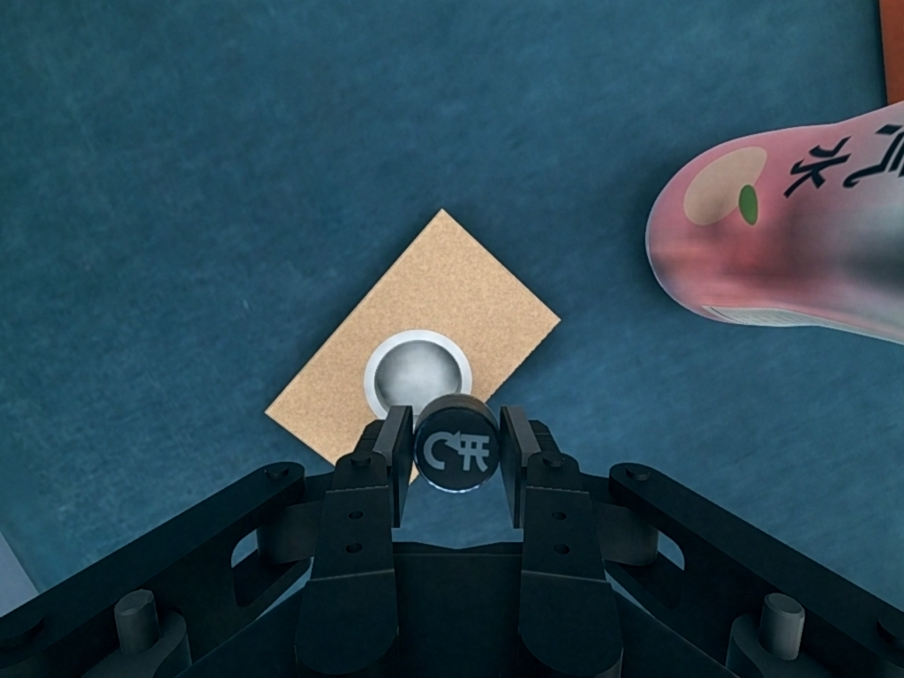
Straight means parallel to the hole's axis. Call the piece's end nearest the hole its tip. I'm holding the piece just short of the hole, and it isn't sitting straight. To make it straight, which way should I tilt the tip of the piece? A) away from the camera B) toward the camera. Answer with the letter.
B

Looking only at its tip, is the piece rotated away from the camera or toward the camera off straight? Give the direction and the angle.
Away from the camera, 6°

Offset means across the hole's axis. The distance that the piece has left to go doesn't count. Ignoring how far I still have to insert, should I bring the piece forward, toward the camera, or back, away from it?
I should bring it forward.

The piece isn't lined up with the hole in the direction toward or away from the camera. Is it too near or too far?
Too far

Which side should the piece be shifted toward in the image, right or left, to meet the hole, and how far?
Left, 11 mm

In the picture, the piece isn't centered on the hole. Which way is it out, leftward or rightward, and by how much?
Rightward, 11 mm

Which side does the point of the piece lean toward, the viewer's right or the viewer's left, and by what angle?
The viewer's right, 5°

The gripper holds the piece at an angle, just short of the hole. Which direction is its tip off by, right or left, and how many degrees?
Right, 5 degrees

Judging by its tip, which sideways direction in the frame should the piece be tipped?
Left
